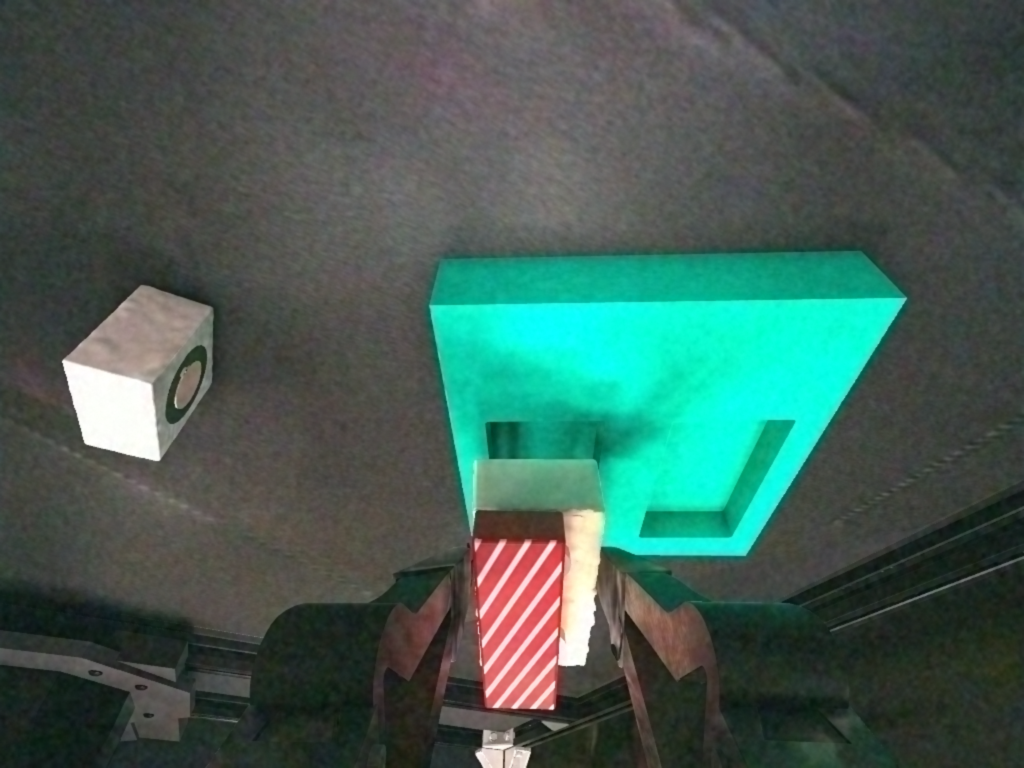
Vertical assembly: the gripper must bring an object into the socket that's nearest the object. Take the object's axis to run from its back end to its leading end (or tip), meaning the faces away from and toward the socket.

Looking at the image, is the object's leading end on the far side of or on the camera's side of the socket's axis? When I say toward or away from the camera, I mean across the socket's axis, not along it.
camera's side

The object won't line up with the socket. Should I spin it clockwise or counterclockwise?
Spin it 2° counterclockwise.

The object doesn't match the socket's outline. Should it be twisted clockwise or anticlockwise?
anticlockwise

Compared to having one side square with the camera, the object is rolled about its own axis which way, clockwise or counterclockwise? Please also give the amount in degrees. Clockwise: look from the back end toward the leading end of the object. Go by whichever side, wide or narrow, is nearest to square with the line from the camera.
clockwise, 2 degrees

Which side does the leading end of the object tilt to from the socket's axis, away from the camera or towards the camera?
away

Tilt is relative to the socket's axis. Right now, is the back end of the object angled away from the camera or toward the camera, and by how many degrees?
Toward the camera, 13 degrees

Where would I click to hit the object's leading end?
(533, 540)

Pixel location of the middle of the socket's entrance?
(543, 487)

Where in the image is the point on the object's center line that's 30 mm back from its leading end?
(534, 626)

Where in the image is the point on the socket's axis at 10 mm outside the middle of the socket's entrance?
(544, 511)

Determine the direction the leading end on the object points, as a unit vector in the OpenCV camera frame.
[0.03, -0.51, 0.86]

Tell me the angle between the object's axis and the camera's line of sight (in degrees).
49 degrees

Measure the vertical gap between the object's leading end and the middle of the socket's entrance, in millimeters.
22.9 mm

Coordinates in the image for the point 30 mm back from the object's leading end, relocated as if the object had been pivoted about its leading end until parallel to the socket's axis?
(534, 637)

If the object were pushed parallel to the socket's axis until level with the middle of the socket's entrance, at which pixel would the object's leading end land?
(532, 482)
